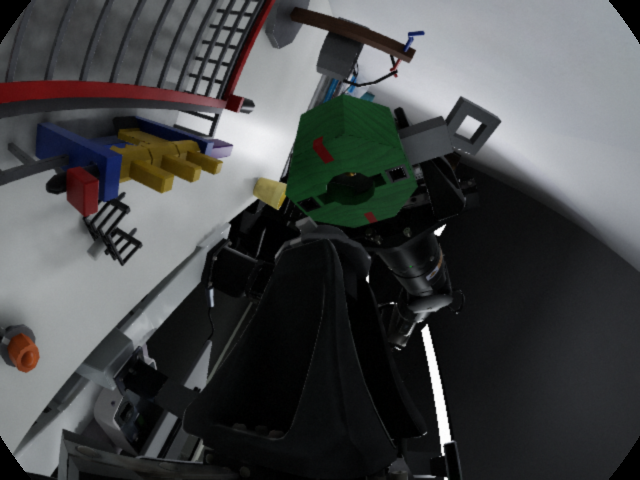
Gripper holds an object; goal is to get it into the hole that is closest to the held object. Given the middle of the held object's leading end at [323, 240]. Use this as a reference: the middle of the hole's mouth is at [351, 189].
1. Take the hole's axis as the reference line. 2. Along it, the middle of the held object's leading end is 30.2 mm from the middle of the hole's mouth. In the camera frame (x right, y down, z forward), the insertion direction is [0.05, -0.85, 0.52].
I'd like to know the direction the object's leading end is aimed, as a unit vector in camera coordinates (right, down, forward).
[0.04, -0.77, 0.63]

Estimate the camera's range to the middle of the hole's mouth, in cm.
13.6 cm

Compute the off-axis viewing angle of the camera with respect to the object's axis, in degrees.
51

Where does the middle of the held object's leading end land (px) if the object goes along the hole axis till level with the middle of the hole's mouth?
[326, 191]

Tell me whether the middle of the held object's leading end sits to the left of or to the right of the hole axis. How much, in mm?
13.2 mm left

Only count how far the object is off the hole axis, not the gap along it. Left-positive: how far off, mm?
13.2 mm

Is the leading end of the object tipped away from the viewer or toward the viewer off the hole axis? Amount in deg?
8 deg away
